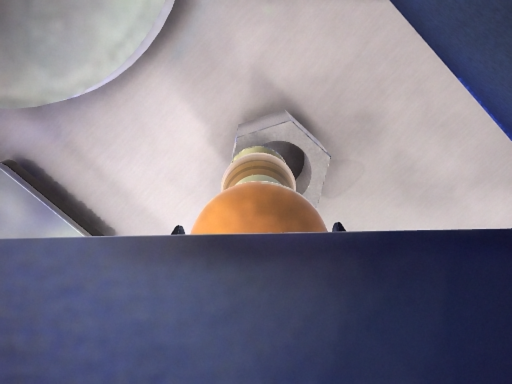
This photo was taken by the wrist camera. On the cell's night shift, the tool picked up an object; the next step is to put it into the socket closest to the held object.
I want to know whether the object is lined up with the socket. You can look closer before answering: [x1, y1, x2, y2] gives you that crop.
[170, 100, 360, 290]
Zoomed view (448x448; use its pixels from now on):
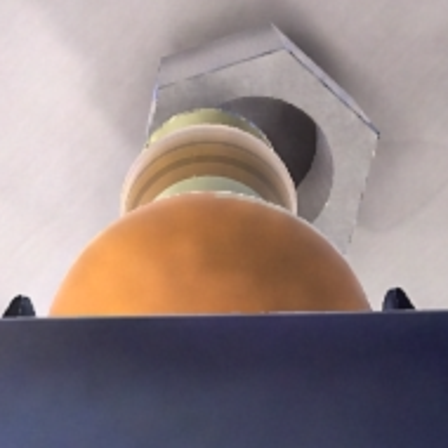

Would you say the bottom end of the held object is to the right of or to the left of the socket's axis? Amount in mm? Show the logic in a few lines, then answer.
Leading end at (207, 177), socket at (254, 173)
Gap along the axis ≈ 7.5 mm
Pushed straight in, it lands at (207, 168)
Its miss has a component of 46.1 px to the left
Scale that way ≈ 4.57 px/mm
Offset = 46.1 / 4.57 = 10.1 mm
Answer: 10.1 mm left

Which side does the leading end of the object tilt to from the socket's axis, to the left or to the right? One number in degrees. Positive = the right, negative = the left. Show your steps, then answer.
Leading end at (207, 177)
50 mm back along its center line: (209, 266)
If it were straight, that would be at (214, 262)
The difference has a component of 6.1 px to the left
At about 6.07 px/mm, that's 6.1 / 6.07 = 1.0 mm
Its rear end leans asin(1.0 / 50) = 1° that way, so its leading end points to the right
Answer: 1

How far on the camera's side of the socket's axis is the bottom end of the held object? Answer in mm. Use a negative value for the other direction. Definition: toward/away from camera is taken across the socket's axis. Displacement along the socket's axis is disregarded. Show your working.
Leading end at (207, 177), socket at (254, 173)
Gap along the axis ≈ 7.5 mm
Pushed straight in, it lands at (207, 168)
Its miss has a component of 13.5 px nearer to the camera
Scale that way ≈ 4.39 px/mm
Offset = 13.5 / 4.39 = 3.1 mm
Answer: 3.1
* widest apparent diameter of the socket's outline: 158 px
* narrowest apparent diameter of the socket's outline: 151 px
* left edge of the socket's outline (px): (176, 186)
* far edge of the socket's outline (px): (266, 247)
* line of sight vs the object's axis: 17°
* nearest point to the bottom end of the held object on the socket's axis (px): (257, 183)
